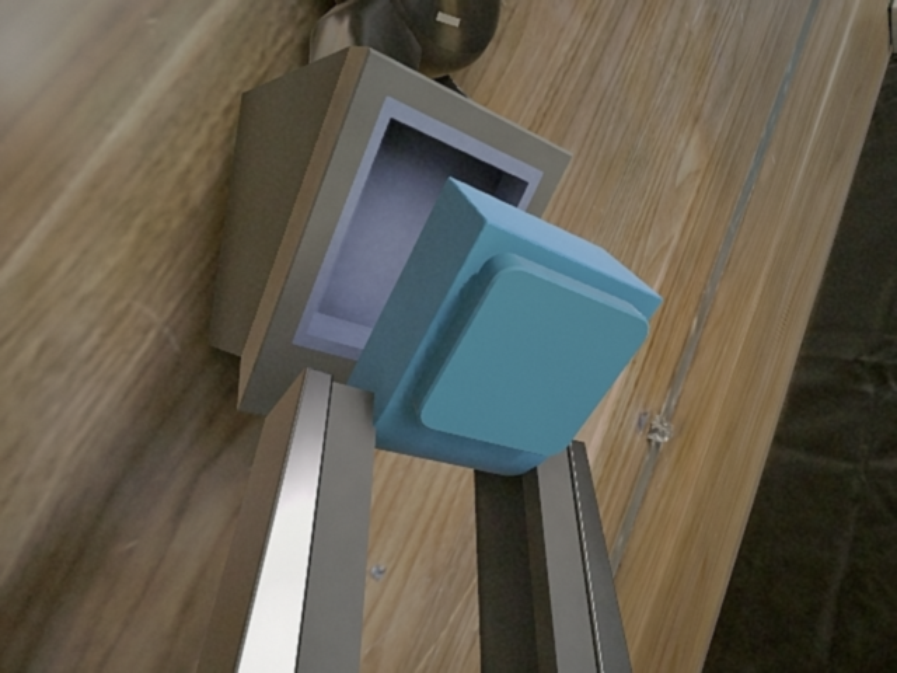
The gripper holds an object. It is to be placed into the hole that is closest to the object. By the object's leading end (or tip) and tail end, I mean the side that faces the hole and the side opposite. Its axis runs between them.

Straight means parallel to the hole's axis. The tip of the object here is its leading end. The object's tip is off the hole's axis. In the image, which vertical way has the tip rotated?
Up
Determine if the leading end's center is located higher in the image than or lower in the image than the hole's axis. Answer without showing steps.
Lower
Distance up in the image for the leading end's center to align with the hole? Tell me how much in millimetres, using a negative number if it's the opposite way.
+3.2
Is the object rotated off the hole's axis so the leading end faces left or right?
Right
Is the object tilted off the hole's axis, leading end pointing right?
Yes
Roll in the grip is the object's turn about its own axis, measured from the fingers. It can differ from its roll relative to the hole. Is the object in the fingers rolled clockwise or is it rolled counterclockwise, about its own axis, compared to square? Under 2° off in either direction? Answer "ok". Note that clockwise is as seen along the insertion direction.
ok
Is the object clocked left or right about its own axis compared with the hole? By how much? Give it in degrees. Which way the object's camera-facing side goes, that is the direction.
Right, 1°
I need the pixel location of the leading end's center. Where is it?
[463, 333]
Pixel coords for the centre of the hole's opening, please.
[417, 258]
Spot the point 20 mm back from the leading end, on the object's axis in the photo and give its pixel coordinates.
[499, 402]
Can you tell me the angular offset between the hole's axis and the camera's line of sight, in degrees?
24°
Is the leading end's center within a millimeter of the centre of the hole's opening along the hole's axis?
No
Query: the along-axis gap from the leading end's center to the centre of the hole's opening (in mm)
31.2 mm
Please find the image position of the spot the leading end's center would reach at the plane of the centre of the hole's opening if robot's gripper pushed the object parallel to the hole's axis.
[422, 271]
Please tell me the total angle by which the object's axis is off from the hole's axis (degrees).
5°
